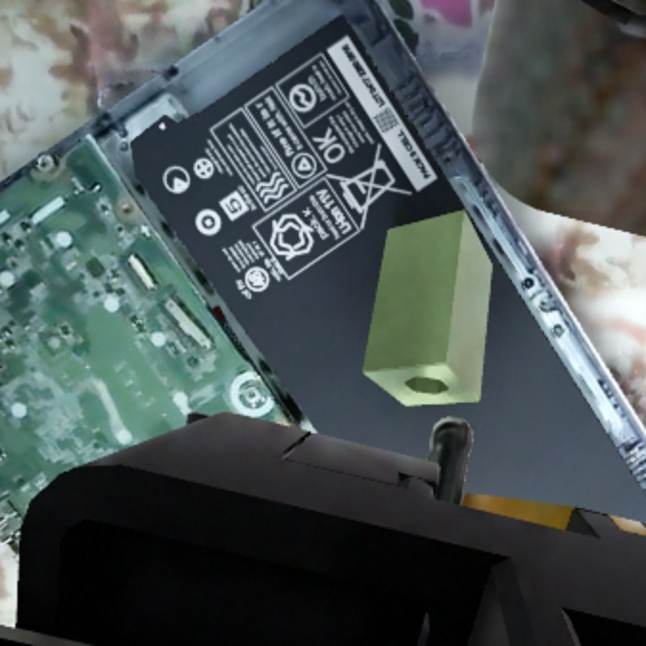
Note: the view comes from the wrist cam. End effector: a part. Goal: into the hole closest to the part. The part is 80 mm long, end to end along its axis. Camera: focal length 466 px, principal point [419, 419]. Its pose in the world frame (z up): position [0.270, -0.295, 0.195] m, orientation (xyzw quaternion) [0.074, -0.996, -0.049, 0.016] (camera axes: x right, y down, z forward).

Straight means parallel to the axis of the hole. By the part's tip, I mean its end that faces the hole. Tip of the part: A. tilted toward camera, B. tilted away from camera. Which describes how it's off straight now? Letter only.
B
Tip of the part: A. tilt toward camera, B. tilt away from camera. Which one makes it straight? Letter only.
A
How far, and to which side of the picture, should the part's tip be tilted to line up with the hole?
5° to the left
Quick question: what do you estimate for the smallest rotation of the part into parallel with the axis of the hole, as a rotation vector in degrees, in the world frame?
[-5, -2, 5]
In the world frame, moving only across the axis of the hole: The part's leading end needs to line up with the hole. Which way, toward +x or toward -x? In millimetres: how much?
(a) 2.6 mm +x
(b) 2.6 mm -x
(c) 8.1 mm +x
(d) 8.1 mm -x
c
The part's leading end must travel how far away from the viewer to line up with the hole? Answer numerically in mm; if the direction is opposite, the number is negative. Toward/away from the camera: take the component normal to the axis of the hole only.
1.9
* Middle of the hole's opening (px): [426, 385]
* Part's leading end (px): [455, 422]
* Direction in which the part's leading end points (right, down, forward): [0.21, -0.89, 0.40]
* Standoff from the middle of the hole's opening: 9.6 mm
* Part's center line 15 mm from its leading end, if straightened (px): [448, 481]
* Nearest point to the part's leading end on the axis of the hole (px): [422, 420]
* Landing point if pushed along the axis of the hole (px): [458, 386]
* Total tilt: 7°
